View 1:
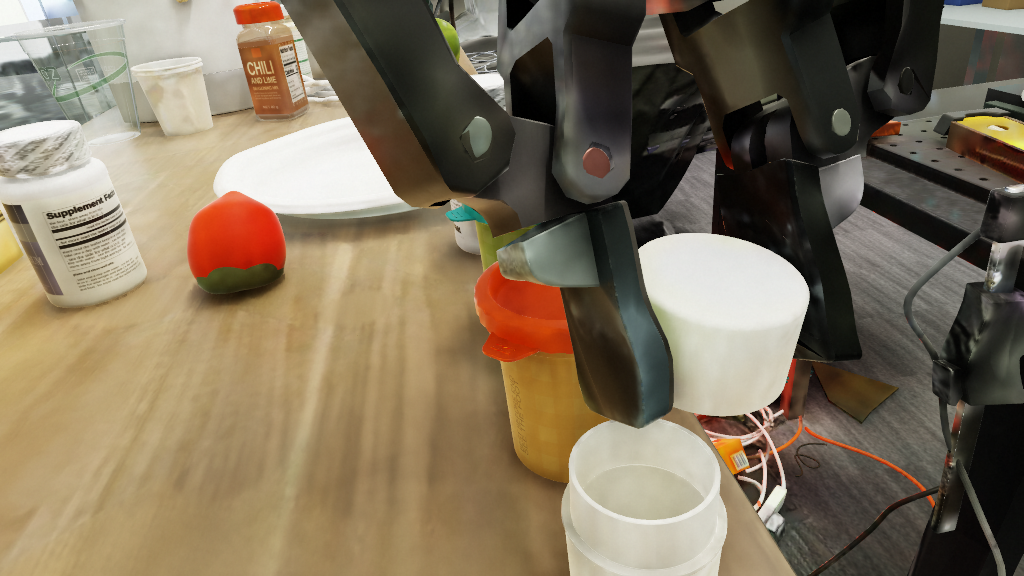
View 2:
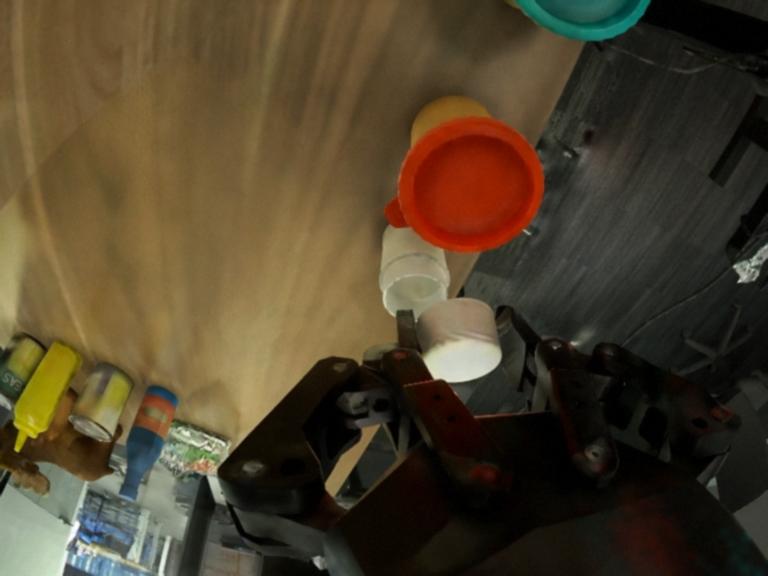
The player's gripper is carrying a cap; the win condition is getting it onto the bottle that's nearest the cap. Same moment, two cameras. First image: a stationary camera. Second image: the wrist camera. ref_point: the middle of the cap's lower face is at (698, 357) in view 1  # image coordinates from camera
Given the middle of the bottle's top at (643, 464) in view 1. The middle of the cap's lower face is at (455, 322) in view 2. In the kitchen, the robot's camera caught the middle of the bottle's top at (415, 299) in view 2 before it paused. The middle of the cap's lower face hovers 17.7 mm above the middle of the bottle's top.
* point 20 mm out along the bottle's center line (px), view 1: (643, 383)
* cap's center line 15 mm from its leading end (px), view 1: (712, 294)
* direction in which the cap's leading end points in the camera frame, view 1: [-0.02, 0.83, 0.55]
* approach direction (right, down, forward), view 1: [0.09, 0.88, 0.47]
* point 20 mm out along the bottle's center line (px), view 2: (416, 332)
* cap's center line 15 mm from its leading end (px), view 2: (460, 353)
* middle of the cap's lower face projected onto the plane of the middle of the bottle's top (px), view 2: (451, 293)
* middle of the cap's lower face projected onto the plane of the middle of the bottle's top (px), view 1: (694, 426)
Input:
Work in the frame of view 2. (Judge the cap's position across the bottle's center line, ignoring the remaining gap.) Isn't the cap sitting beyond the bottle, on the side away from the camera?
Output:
No
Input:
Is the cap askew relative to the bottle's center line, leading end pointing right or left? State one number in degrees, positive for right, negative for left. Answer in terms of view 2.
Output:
-2
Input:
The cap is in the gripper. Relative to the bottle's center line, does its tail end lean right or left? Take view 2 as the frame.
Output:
right
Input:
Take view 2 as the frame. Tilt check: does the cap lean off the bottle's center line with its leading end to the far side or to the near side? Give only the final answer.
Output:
near side
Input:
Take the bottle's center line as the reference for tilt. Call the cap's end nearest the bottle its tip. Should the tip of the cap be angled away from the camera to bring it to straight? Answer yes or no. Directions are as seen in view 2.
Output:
yes
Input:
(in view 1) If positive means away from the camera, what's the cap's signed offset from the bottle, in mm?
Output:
+13 mm
